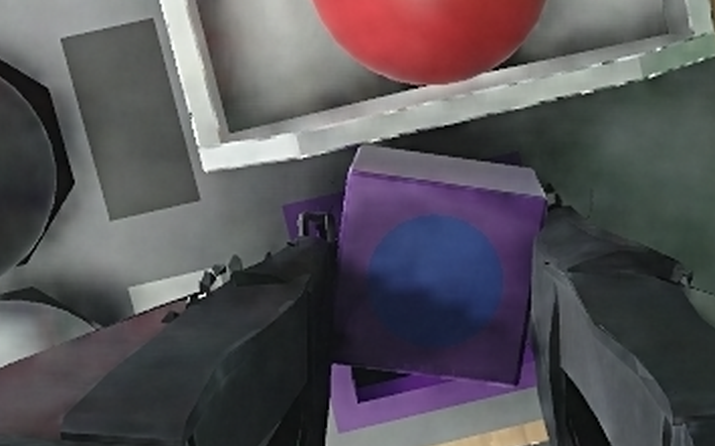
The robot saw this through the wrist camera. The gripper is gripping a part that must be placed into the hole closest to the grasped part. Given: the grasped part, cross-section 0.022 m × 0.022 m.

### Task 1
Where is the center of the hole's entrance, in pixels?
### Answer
(427, 294)
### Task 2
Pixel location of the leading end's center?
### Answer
(435, 242)
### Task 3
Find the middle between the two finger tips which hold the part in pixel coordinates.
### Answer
(437, 232)
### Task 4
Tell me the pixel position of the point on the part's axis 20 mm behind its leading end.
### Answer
(435, 277)
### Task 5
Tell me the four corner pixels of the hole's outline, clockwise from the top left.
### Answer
(313, 224), (501, 184), (537, 362), (354, 403)
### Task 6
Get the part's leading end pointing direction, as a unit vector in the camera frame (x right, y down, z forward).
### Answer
[-0.02, -0.22, 0.97]
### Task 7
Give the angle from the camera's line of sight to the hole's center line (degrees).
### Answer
12°
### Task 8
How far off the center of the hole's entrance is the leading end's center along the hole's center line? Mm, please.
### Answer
Unclear when looking along the axis: about 0 to 15 mm. A side view would settle it.
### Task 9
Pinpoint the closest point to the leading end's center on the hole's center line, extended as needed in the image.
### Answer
(433, 312)
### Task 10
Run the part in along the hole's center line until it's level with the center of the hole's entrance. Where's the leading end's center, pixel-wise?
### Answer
(428, 228)
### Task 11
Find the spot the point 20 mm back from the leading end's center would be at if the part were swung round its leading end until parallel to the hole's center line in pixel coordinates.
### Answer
(449, 270)
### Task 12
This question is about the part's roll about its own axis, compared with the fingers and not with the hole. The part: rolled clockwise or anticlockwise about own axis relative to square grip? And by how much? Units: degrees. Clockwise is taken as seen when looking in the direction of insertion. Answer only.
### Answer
clockwise, 10°
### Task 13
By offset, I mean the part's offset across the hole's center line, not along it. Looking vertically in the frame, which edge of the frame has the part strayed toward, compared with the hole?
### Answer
The top edge
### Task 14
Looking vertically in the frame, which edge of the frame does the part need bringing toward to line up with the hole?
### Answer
The bottom edge
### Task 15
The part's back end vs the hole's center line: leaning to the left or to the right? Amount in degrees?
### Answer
left, 5°
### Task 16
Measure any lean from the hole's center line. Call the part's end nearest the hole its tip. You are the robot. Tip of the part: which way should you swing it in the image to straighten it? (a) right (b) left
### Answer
b
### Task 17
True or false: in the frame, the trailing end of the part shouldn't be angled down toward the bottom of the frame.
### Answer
True
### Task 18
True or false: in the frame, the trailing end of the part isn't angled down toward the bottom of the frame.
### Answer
False
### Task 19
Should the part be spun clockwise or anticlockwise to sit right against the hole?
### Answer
anticlockwise
